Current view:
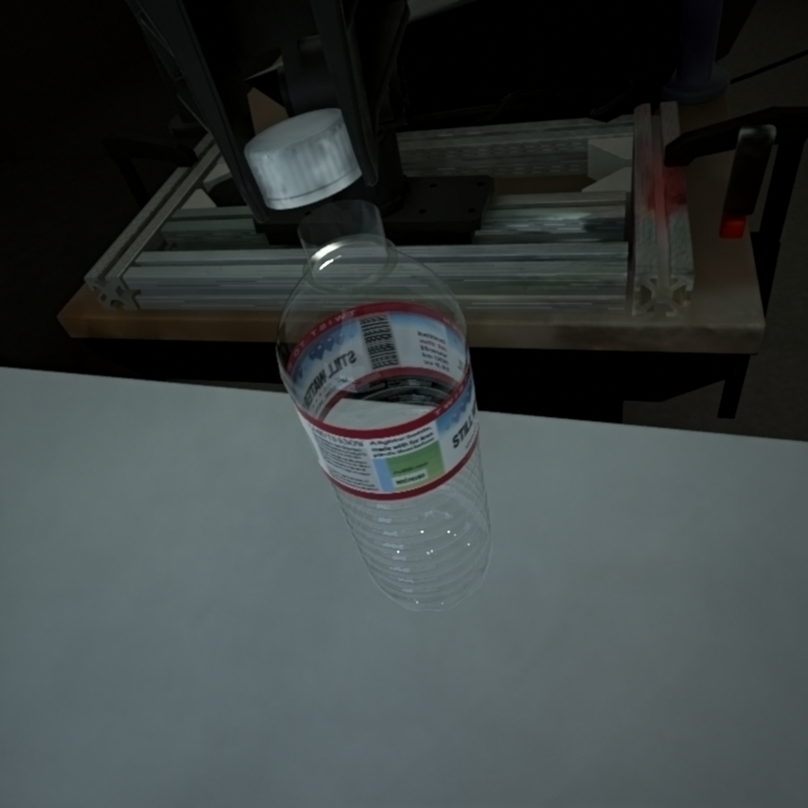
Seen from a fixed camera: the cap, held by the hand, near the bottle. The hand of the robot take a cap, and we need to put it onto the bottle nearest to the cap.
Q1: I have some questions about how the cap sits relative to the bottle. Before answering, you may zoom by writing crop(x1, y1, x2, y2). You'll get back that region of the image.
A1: crop(130, 70, 480, 420)
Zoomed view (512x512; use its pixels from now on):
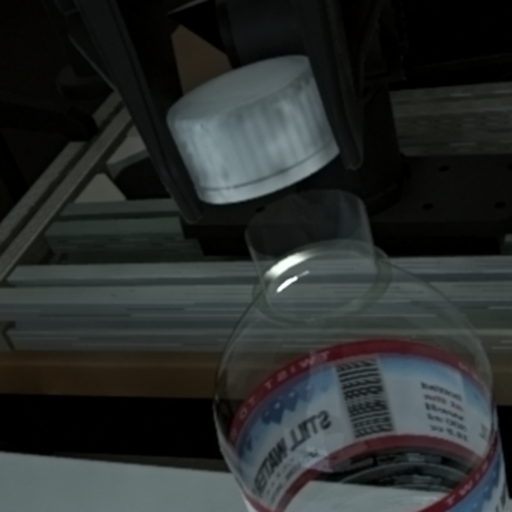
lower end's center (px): (270, 164)
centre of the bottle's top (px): (320, 278)
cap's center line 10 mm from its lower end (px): (248, 110)
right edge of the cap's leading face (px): (344, 136)
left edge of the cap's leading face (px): (196, 193)
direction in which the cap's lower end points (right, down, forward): [0.30, 0.75, 0.59]
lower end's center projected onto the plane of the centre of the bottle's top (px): (309, 300)
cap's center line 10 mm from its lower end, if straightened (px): (255, 112)

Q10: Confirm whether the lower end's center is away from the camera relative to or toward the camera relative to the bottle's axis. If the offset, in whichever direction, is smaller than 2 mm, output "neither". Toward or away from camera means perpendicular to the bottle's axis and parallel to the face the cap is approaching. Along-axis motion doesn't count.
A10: toward

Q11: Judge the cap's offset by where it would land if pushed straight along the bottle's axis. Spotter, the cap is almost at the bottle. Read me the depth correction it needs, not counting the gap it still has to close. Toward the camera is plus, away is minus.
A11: -6.6 mm

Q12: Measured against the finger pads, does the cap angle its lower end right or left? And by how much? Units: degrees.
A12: 0°

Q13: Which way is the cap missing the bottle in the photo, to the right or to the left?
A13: It's missing it to the left.

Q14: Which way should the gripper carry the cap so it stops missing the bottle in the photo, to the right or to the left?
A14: It should carry it to the right.

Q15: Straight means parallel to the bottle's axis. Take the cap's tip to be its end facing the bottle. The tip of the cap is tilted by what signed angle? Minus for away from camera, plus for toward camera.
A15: +9°

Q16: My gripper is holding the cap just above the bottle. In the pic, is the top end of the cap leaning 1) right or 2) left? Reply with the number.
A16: 2

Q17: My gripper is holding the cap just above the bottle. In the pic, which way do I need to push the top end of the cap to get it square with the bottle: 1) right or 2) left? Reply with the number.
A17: 1
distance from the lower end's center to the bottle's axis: 0.74 cm
